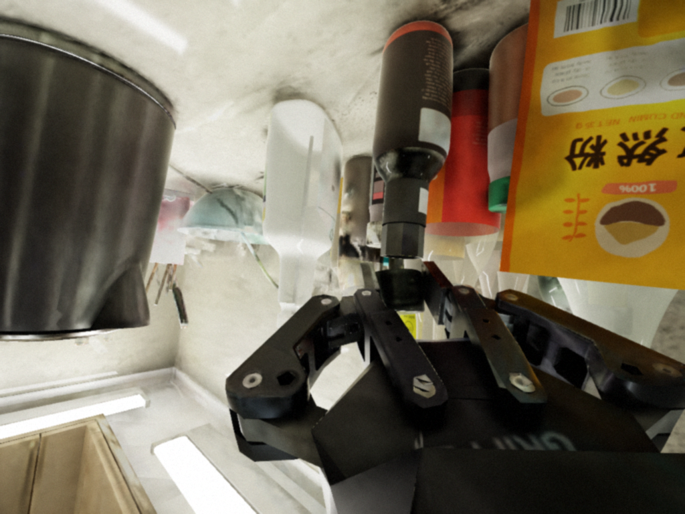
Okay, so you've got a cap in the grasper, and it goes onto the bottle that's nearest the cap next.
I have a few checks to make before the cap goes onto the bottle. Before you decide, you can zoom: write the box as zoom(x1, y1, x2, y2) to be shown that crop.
zoom(350, 240, 450, 340)
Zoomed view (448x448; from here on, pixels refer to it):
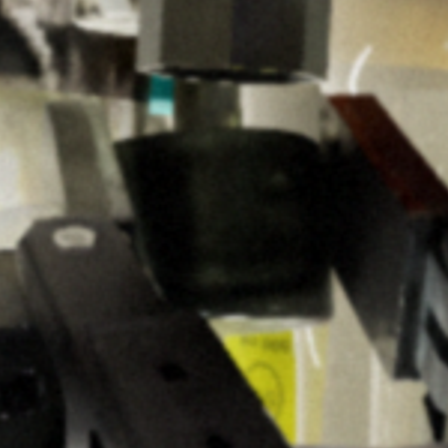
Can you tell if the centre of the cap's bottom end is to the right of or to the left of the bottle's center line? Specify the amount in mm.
left, 3.7 mm
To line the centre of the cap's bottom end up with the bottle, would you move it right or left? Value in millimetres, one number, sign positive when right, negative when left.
3.7
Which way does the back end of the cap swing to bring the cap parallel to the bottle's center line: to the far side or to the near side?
far side
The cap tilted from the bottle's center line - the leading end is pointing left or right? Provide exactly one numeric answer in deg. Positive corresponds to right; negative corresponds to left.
-8
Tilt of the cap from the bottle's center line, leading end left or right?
left
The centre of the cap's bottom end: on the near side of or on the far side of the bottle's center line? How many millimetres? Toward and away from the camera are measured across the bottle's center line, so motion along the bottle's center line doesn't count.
Unclear from this view: somewhere between 29.0 mm to the near side and 8.0 mm to the near side. I'd look again from closer, or from another side.
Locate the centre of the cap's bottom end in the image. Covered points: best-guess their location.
(199, 153)
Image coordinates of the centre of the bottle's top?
(229, 75)
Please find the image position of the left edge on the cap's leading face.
(79, 161)
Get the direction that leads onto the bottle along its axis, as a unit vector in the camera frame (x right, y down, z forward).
[0.08, -0.99, 0.08]
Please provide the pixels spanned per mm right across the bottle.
6.7
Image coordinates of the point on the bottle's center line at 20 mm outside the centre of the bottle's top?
(221, 207)
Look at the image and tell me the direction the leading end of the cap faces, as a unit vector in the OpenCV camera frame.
[-0.03, -0.96, 0.27]
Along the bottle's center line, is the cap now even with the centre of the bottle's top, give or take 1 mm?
no
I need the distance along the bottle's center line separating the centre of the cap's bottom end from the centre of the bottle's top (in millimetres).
12.5 mm
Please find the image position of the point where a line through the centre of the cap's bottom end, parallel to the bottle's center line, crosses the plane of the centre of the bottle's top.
(204, 65)
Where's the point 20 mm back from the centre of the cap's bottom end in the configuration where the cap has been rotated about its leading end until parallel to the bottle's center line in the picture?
(190, 295)
